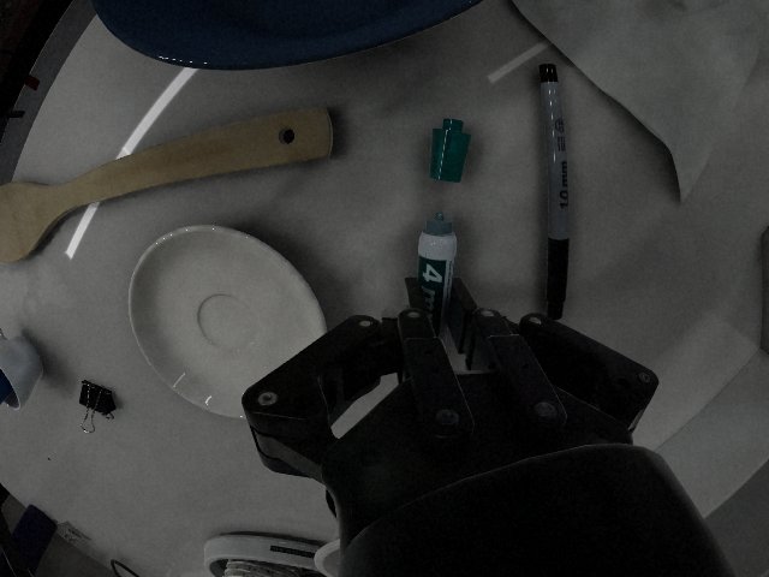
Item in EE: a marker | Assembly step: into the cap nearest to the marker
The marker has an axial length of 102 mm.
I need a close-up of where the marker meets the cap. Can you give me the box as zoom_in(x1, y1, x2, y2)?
zoom_in(330, 140, 490, 300)
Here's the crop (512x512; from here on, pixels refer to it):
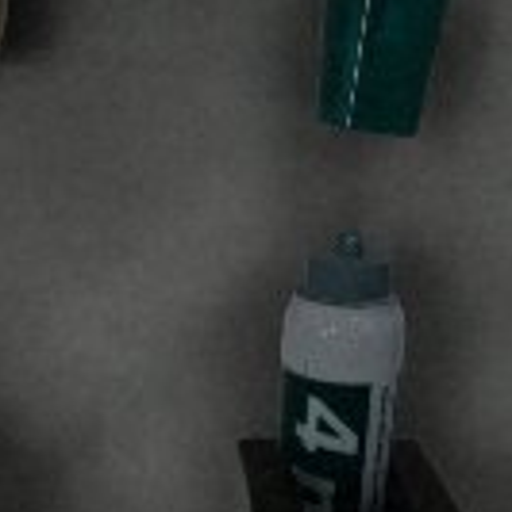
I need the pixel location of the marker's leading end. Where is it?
[351, 229]
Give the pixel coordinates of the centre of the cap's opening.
[366, 127]
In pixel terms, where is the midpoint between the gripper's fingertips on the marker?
[322, 495]
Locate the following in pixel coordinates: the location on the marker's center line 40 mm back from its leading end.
[331, 488]
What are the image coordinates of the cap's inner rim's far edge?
[366, 124]
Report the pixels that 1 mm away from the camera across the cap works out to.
0.5
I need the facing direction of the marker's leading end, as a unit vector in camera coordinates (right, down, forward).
[0.02, -0.91, -0.42]
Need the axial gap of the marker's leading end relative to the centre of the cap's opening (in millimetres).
14.0 mm
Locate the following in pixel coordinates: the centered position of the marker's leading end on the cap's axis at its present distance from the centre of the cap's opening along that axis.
[351, 221]
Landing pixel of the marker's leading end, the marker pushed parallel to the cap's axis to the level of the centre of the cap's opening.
[366, 131]
